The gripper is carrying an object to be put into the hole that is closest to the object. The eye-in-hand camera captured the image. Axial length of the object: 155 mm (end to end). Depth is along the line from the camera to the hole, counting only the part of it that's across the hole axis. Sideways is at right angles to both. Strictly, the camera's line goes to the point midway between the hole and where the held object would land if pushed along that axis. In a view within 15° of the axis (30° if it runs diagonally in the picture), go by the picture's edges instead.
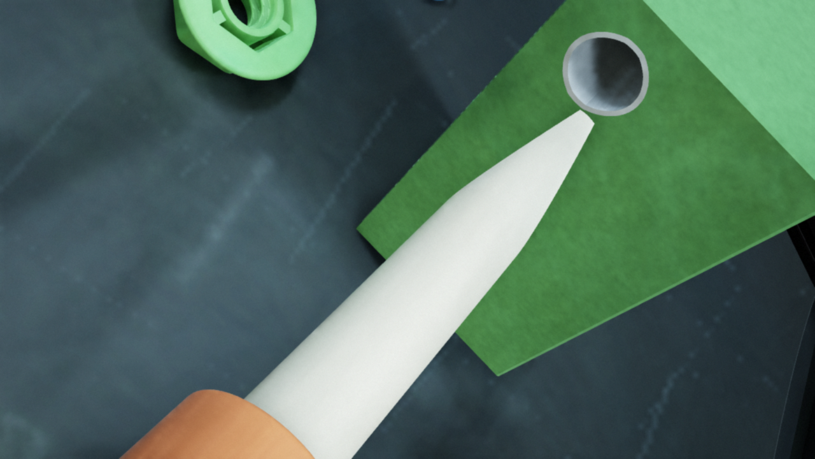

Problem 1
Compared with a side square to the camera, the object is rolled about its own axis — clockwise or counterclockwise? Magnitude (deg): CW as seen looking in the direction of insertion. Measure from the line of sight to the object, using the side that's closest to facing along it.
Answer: Clockwise, 3°

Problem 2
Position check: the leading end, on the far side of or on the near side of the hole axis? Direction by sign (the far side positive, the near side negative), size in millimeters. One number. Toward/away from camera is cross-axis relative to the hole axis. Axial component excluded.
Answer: 5.0

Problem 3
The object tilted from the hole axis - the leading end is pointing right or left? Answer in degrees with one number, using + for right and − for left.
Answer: 0

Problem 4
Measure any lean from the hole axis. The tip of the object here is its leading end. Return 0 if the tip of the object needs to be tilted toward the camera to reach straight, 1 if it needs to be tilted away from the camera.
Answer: 0

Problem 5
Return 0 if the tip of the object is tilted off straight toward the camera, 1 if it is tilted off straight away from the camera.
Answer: 1

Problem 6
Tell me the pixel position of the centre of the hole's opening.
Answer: [604, 75]

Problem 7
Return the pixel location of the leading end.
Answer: [563, 138]

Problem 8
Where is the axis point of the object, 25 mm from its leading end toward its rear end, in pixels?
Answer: [495, 213]

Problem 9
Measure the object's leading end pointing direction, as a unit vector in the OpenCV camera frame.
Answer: [0.53, -0.50, 0.68]

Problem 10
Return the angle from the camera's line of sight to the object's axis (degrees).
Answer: 34°

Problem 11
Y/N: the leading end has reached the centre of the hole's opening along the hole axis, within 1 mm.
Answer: No

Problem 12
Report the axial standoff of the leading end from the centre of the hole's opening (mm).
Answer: 13.3 mm

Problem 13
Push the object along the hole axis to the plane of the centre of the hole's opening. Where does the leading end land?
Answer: [597, 102]

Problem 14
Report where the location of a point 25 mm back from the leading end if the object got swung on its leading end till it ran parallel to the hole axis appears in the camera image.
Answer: [486, 221]
